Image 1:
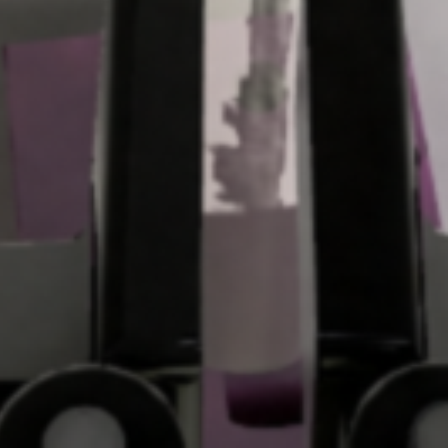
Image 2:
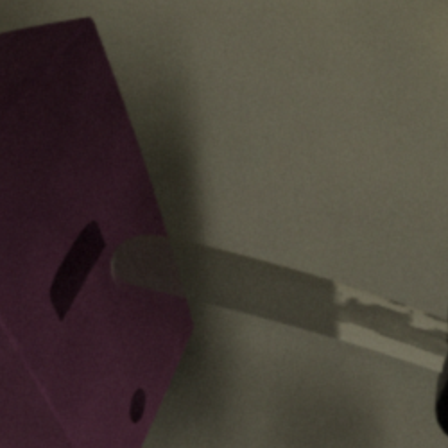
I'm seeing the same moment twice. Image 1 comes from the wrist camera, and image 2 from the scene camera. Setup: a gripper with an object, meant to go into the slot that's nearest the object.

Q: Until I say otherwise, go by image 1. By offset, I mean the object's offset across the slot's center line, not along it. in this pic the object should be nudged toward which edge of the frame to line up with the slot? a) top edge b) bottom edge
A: b
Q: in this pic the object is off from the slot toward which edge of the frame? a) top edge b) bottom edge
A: a
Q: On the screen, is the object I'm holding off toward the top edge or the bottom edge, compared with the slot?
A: top
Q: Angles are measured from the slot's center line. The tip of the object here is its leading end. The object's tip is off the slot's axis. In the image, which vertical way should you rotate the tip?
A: Up
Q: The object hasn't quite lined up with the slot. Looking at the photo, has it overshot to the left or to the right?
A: It has overshot to the left.
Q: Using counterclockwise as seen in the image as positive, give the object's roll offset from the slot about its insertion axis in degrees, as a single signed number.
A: -9
